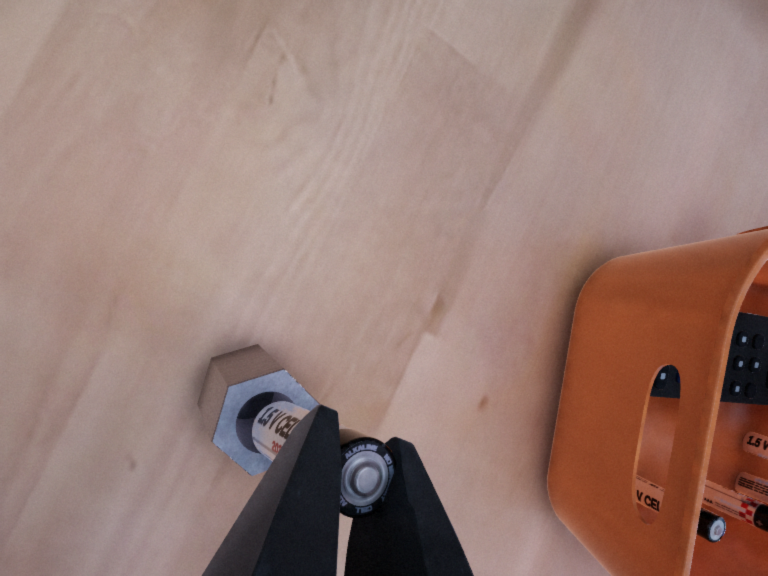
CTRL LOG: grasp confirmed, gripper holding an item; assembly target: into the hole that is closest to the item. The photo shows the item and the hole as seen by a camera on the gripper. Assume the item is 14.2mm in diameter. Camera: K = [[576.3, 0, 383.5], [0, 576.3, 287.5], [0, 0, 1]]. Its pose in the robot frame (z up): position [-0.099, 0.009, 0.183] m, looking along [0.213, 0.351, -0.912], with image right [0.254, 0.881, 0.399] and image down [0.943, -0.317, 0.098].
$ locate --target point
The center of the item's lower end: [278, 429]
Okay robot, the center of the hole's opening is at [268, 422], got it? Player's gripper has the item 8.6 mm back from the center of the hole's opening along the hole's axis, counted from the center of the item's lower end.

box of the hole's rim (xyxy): [235, 391, 299, 453]
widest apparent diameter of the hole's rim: 67 px
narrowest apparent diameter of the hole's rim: 59 px
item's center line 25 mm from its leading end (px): [315, 450]
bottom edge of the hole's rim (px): [268, 453]
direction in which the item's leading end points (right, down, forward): [-0.47, 0.04, 0.88]
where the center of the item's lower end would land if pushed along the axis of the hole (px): [271, 418]

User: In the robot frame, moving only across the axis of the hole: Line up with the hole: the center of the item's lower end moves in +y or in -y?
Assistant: -y

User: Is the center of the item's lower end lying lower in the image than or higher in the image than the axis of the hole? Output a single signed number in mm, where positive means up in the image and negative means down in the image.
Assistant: 1.0

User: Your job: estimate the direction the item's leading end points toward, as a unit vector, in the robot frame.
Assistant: [0.10, -0.12, -0.99]

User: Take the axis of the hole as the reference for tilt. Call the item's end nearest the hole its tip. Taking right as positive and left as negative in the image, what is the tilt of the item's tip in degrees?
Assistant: -5°

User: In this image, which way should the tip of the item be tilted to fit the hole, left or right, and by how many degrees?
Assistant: Right, 5 degrees

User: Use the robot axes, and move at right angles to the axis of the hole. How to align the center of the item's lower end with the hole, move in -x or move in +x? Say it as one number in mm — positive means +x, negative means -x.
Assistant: 0.7

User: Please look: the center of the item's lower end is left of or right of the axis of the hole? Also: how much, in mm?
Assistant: 0.9 mm right

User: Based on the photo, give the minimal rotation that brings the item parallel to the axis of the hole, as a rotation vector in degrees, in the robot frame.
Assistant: [7, 6, 0]

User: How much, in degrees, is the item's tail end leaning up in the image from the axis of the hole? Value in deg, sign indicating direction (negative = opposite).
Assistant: 8

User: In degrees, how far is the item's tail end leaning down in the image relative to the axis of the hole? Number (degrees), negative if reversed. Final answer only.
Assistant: -8
